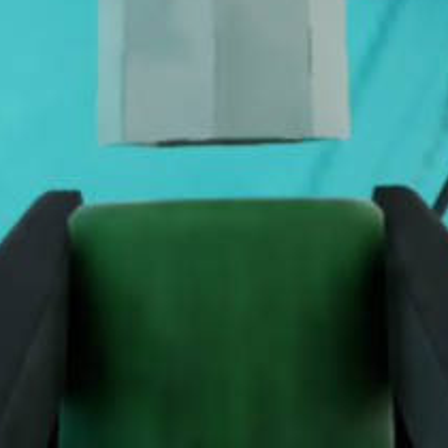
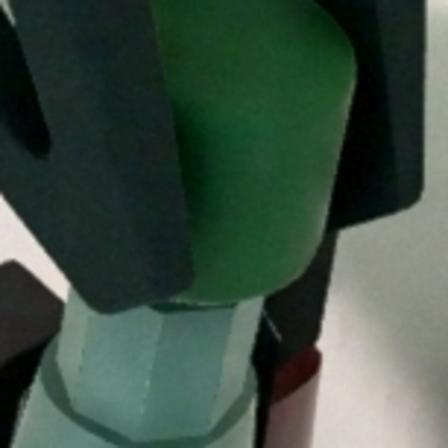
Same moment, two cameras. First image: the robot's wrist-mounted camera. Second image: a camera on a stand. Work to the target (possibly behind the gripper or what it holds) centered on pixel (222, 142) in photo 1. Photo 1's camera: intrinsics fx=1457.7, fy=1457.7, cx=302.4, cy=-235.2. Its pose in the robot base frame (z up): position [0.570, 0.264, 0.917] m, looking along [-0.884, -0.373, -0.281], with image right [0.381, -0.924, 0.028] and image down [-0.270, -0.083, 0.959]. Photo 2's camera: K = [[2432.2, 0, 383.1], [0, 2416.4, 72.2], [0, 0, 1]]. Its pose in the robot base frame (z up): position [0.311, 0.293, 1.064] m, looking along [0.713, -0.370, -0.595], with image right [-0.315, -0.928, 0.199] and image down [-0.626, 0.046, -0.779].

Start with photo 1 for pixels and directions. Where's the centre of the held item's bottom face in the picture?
[226, 201]
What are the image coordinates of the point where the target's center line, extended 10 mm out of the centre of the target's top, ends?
[224, 290]
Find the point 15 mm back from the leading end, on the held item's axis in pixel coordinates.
[227, 428]
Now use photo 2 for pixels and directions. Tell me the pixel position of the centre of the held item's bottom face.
[194, 227]
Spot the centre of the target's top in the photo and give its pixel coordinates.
[175, 248]
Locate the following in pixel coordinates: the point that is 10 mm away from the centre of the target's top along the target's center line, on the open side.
[191, 167]
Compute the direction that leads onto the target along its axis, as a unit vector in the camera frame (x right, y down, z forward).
[-0.20, 0.78, 0.60]
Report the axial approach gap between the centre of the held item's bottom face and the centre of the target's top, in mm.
4.0 mm
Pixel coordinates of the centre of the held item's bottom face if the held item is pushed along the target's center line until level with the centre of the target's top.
[188, 260]
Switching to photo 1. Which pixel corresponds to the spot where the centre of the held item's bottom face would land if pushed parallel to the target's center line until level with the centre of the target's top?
[225, 143]
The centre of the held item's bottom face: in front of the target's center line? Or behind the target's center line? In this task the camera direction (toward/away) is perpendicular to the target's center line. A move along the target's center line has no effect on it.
behind
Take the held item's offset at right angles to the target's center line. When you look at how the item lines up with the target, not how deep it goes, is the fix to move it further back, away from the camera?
No
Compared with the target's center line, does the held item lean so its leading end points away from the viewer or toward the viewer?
away
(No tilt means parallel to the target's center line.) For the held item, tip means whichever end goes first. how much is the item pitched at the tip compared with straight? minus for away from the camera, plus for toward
-1.6°
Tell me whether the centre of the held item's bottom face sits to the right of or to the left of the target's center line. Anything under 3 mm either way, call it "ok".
ok
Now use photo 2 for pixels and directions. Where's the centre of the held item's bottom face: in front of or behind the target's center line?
in front
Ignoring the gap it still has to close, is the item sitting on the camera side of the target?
Yes
